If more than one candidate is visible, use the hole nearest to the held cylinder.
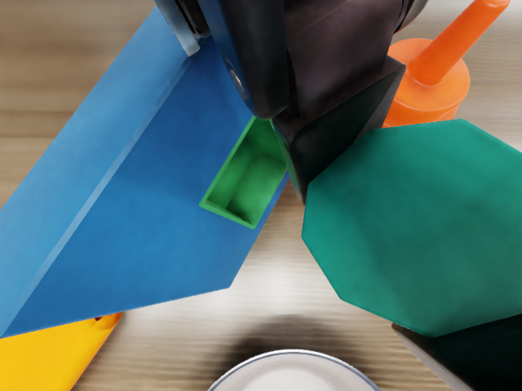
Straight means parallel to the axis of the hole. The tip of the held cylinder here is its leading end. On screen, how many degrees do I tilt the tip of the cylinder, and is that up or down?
16°, up
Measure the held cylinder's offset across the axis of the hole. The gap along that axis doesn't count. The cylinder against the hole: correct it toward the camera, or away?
away
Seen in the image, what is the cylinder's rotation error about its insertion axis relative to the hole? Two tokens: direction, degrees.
anticlockwise 16
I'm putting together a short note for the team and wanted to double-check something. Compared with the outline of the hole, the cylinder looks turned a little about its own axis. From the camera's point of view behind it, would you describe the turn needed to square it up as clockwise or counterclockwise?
Clockwise
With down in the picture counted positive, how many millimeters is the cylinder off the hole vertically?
0.8 mm
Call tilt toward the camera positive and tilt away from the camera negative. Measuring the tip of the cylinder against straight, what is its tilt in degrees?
-11°
